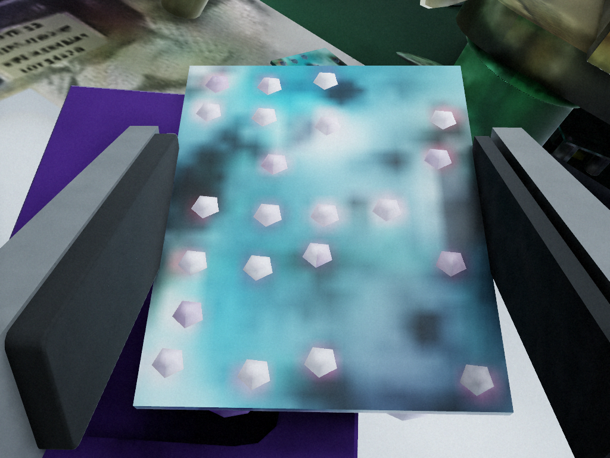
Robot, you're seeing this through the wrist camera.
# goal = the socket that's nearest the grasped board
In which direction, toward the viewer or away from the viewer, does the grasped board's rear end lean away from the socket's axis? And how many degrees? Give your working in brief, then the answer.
Leading end at (320, 265)
10 mm back along its center line: (320, 234)
If it were straight, that would be at (325, 232)
The difference has a component of 1.8 px toward the viewer
At about 6.02 px/mm, that's 1.8 / 6.02 = 0.3 mm
Its rear end leans asin(0.3 / 10) = 2° that way, so its leading end points away from the viewer
=> 2° toward
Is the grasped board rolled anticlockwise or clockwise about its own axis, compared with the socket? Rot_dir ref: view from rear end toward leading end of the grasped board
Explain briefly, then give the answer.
Across its leading end, its midline runs from (212, 263) to (430, 268)
Matched to the socket, that would run from (212, 260) to (431, 271)
So it's rolled about 2° anticlockwise
=> anticlockwise
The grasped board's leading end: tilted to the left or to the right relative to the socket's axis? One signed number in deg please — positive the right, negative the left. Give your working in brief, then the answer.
Leading end at (320, 265)
10 mm back along its center line: (320, 234)
If it were straight, that would be at (325, 232)
The difference has a component of 4.5 px to the left
At about 6.93 px/mm, that's 4.5 / 6.93 = 0.6 mm
Its rear end leans asin(0.6 / 10) = 3° that way, so its leading end points to the right
=> 3
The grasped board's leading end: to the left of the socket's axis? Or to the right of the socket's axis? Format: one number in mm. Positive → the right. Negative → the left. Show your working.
Leading end at (320, 265), socket at (177, 279)
Gap along the axis ≈ 2.2 mm
Pushed straight in, it lands at (319, 272)
Its miss has a component of 142.7 px to the right
Scale that way ≈ 6.29 px/mm
Offset = 142.7 / 6.29 = 22.7 mm
=> 22.7
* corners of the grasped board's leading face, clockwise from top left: (227, 144), (420, 146), (443, 425), (192, 417)
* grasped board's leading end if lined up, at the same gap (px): (175, 272)
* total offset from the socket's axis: 22.7 mm
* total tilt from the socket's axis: 4°
